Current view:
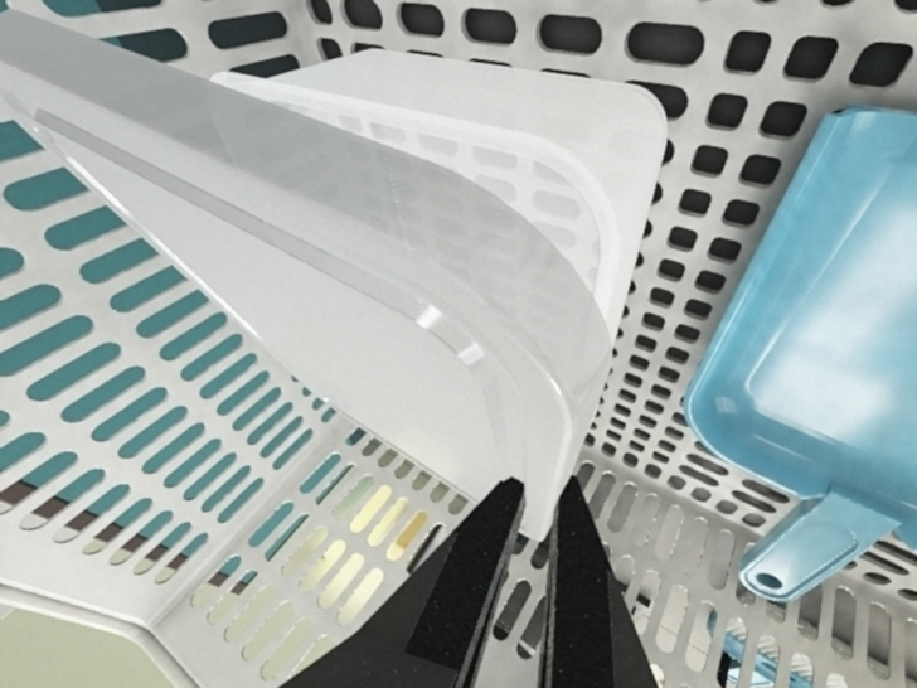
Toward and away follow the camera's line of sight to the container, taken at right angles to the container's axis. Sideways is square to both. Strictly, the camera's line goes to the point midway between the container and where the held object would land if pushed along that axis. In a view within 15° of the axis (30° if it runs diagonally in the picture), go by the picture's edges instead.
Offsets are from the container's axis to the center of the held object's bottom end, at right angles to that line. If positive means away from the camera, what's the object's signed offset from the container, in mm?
-15.8 mm
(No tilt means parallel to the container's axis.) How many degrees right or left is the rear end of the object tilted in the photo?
5.0° right.
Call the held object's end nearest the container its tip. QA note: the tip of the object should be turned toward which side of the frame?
Right
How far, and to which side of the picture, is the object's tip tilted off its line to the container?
5.0° to the left
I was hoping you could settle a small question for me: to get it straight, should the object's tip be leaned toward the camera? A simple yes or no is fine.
No
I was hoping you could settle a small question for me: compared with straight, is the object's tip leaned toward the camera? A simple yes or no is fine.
Yes
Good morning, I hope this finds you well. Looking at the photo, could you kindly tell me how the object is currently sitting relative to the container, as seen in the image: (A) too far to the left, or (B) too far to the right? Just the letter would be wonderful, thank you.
A
